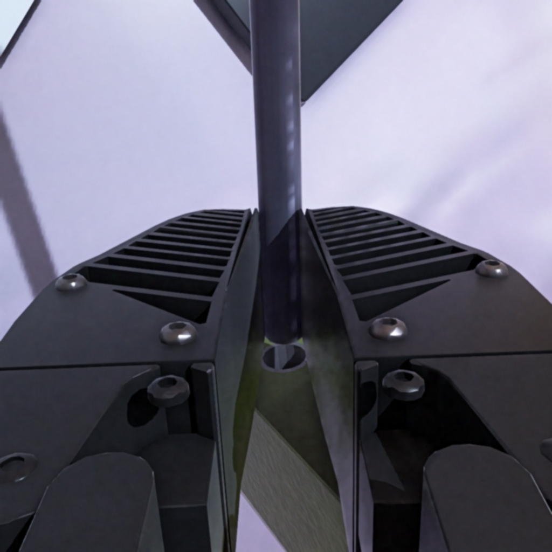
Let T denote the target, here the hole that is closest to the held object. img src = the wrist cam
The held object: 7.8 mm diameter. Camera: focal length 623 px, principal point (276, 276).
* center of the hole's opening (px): (284, 356)
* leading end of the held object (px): (283, 336)
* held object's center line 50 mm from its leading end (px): (276, 75)
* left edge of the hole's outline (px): (262, 359)
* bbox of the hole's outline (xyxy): [263, 344, 305, 369]
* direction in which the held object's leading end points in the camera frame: [0.03, 0.91, 0.41]
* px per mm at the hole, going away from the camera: 2.7
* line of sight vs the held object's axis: 60°
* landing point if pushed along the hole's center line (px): (287, 368)
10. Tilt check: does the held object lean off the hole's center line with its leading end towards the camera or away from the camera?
towards
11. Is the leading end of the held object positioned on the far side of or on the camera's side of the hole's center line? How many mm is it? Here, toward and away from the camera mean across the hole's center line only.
camera's side, 4.5 mm
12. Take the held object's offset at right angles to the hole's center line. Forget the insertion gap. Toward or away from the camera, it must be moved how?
Away from the camera
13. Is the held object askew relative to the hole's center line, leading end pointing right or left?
left
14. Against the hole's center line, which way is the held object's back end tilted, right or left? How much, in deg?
right, 5°
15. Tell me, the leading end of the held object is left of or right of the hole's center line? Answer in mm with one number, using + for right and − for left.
0.4
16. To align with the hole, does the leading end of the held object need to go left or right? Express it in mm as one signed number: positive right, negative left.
-0.4
